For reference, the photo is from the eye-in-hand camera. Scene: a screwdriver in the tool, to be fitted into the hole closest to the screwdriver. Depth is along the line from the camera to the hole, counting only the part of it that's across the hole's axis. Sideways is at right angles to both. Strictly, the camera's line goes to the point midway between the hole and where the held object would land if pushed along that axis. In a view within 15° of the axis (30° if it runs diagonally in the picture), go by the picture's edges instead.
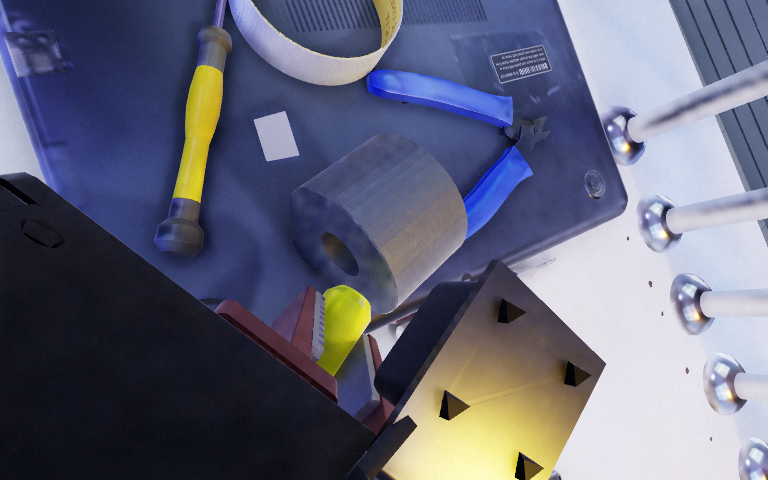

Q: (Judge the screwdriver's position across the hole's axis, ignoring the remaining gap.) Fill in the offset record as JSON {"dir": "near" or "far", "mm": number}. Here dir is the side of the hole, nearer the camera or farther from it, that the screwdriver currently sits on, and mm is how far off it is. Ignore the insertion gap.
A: {"dir": "near", "mm": 10}
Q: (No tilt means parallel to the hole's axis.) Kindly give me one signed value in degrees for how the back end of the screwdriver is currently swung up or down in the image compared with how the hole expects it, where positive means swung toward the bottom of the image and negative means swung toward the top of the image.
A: +13.3°
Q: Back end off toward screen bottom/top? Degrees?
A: Toward screen bottom, 13.3°
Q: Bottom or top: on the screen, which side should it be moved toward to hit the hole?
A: top
